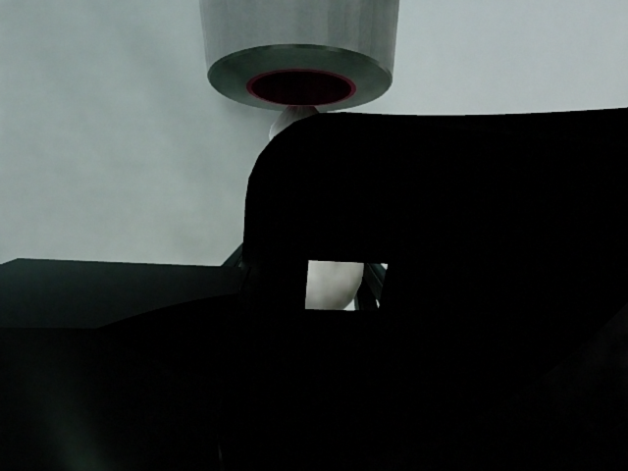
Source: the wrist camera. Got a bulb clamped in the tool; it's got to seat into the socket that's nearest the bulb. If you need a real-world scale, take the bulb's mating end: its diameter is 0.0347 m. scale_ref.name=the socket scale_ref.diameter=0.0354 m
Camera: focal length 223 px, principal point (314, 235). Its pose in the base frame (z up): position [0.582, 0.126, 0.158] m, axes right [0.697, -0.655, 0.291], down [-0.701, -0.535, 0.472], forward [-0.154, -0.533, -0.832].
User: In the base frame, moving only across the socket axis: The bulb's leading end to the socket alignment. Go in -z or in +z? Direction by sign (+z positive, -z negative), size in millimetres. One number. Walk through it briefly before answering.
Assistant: Move right ≈ 0.4 mm, along [0.70, -0.67, 0.25]
Move away from the camera ≈ -3.8 mm, along [0.02, -0.33, -0.95]
z: 0.4 × 0.25 + -3.8 × -0.95 = 3.7 mm
So: 3.7
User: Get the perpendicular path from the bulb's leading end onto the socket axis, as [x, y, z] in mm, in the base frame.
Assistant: [0.2, 1.0, 3.7]
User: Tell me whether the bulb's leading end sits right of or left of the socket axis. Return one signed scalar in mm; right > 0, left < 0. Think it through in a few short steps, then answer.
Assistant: Leading end at (301, 105), socket at (301, 91)
Gap along the axis ≈ 3.6 mm
Pushed straight in, it lands at (301, 95)
Its miss has a component of 1.0 px left
Scale that way ≈ 2.69 px/mm
Offset = 1.0 / 2.69 = 0.4 mm
So: -0.4
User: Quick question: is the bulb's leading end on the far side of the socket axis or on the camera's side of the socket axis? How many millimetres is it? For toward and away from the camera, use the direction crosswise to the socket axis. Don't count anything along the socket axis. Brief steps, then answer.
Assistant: Leading end at (301, 105), socket at (301, 91)
Gap along the axis ≈ 3.6 mm
Pushed straight in, it lands at (301, 95)
Its miss has a component of 3.3 px away from the camera
Scale that way ≈ 0.87 px/mm
Offset = 3.3 / 0.87 = 3.8 mm
So: far side, 3.8 mm
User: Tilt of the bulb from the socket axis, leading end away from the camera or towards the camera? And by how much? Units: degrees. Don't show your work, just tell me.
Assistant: towards, 14 degrees
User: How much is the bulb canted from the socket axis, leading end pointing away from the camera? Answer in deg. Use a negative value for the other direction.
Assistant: -14
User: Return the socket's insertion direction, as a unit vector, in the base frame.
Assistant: [0.72, 0.66, -0.21]
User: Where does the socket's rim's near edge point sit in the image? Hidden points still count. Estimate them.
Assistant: (301, 71)
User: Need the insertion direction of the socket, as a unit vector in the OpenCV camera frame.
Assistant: [0.00, -0.96, -0.29]
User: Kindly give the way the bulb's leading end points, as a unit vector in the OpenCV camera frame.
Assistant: [0.01, -0.86, -0.51]
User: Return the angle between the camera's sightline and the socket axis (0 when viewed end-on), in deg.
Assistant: 74 degrees
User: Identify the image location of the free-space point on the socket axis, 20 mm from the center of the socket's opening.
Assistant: (302, 150)
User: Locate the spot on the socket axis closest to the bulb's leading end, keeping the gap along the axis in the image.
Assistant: (302, 103)
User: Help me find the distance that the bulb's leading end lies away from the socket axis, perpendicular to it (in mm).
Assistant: 3.8 mm
